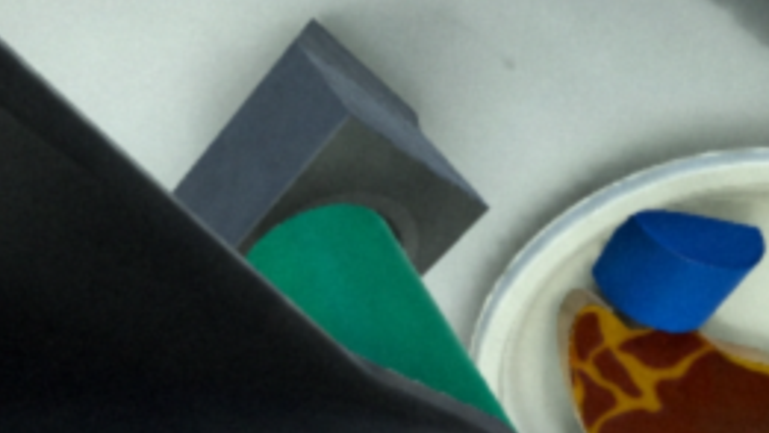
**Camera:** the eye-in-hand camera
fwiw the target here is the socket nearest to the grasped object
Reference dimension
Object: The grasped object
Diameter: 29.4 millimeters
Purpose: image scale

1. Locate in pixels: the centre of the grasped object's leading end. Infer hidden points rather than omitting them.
(315, 263)

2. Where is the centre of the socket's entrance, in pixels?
(333, 267)

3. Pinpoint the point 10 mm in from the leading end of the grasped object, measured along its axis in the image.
(336, 307)

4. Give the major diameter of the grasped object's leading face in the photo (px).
164

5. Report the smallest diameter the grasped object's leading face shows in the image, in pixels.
96

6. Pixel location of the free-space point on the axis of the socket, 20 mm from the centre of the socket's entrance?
(372, 345)

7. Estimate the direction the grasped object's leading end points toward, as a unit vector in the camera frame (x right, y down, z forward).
[-0.37, -0.59, 0.71]

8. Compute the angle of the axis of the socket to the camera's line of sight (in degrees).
50

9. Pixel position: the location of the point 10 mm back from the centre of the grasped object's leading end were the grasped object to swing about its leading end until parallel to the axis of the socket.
(334, 304)

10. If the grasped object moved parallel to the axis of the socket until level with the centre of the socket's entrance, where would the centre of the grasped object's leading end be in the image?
(301, 233)

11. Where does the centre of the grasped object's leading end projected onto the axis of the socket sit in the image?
(348, 297)

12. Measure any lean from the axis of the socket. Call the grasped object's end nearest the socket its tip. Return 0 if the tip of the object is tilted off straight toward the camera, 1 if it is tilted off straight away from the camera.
0

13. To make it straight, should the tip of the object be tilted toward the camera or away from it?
The tip should be tilted 6° away from the camera.

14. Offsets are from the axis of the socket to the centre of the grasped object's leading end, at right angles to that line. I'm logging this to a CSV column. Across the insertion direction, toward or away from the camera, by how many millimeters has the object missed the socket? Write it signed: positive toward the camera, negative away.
13.1

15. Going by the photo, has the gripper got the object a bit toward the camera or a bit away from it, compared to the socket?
A bit toward the camera, 13.1 mm.
